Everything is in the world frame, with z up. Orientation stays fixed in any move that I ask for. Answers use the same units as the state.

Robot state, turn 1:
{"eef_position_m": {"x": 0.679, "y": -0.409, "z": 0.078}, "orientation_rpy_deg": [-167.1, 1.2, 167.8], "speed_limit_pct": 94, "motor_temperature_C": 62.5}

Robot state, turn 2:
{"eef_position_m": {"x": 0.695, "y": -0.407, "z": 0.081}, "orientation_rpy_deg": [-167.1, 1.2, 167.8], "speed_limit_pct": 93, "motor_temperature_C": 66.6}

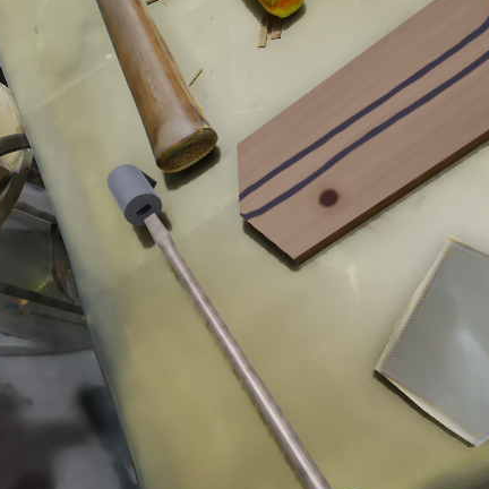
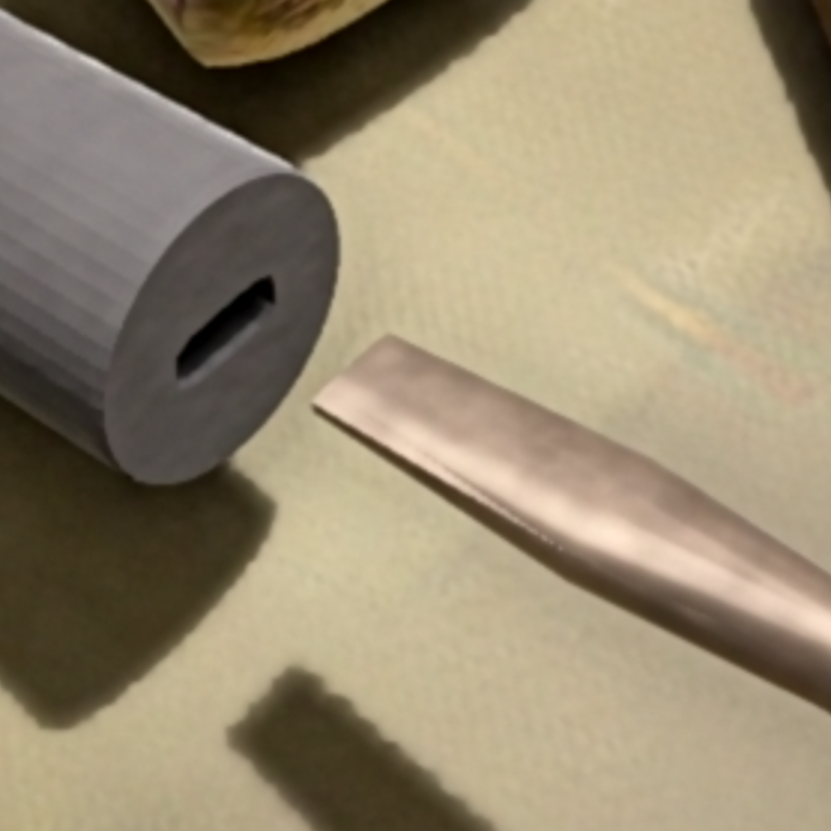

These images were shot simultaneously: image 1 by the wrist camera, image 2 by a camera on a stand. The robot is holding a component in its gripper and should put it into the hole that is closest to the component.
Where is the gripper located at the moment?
{"x": 0.695, "y": -0.407, "z": 0.081}
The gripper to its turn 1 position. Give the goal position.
{"x": 0.679, "y": -0.409, "z": 0.078}
